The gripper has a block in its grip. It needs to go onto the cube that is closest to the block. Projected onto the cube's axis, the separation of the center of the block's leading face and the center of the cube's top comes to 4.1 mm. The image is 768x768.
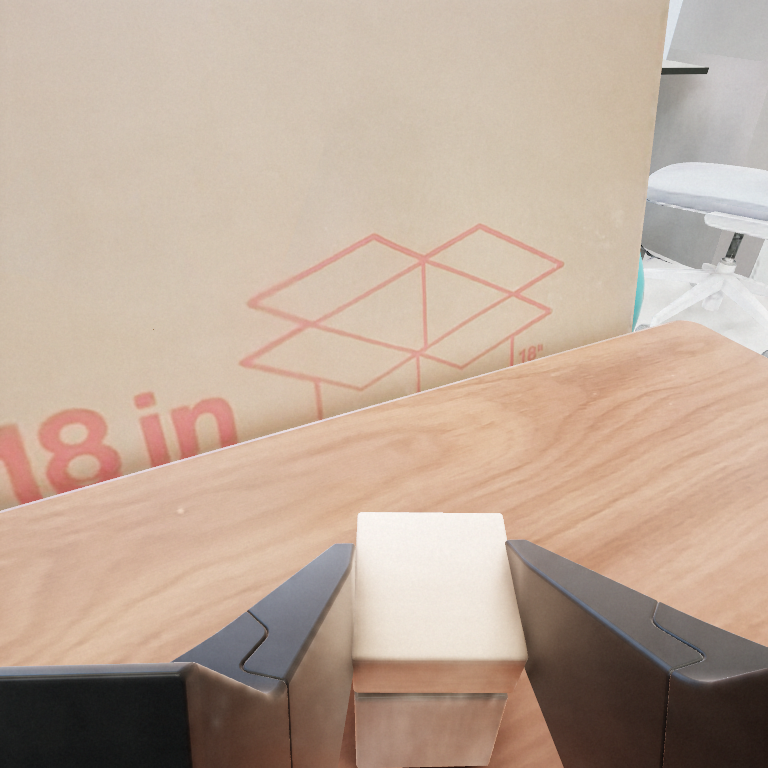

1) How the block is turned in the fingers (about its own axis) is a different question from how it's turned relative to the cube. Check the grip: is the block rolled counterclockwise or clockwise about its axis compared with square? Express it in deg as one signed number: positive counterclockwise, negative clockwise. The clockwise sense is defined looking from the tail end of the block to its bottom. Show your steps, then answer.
Across its bottom, its midline runs from (356, 616) to (502, 617)
Square in the fingers, that would run from (356, 618) to (502, 615)
So it's rolled about 2° clockwise
=> -2
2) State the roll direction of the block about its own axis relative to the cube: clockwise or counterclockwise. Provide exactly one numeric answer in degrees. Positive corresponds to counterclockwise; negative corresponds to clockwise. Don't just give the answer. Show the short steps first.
Across its bottom, its midline runs from (356, 616) to (502, 617)
Matched to the cube, that would run from (356, 617) to (502, 615)
So it's rolled about 1° clockwise
=> -1
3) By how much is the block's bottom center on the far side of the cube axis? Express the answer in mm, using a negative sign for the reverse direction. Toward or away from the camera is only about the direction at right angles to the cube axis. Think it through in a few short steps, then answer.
Bottom at (429, 616), cube at (426, 625)
Gap along the axis ≈ 4.1 mm
Pushed straight on, it lands at (427, 628)
Its miss has a component of 2.0 px closer to the camera
Scale that way ≈ 4.53 px/mm
Offset = 2.0 / 4.53 = 0.4 mm
=> -0.4
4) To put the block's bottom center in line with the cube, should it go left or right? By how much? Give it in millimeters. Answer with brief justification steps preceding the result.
Bottom at (429, 616), cube at (426, 625)
Gap along the axis ≈ 4.1 mm
Pushed straight on, it lands at (427, 628)
Its miss has a component of 2.2 px right
Scale that way ≈ 4.97 px/mm
Offset = 2.2 / 4.97 = 0.4 mm
=> 0.4 mm left
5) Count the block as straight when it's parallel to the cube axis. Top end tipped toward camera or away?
toward
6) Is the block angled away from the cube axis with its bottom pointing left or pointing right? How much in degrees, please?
1° right
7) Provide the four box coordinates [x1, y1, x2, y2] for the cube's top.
[353, 564, 510, 700]
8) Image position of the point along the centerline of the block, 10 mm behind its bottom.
(432, 592)
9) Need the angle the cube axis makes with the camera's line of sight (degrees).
32
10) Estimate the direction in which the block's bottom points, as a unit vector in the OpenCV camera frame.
[0.00, 0.74, 0.67]
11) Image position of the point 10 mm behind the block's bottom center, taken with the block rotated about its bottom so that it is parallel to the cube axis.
(433, 586)
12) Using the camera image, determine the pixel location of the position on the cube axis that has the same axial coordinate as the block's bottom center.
(427, 614)
